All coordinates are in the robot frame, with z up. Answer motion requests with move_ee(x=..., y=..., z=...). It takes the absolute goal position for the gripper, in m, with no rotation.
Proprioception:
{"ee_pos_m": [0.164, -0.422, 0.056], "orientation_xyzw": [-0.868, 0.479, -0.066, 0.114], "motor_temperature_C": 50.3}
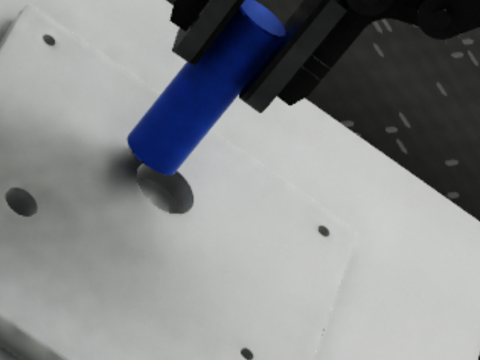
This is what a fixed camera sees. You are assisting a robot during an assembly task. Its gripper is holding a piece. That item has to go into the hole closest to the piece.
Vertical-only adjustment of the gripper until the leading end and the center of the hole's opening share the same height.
move_ee(x=0.164, y=-0.422, z=0.050)

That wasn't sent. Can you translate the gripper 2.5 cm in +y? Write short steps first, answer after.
Now at [0.164, -0.422, 0.056]
Move by [0.000, 0.025, 0.000]
x: 0.164 + 0.000 = 0.164
y: -0.422 + 0.025 = -0.397
z: 0.056 + 0.000 = 0.056
Final answer: move_ee(x=0.164, y=-0.397, z=0.056)
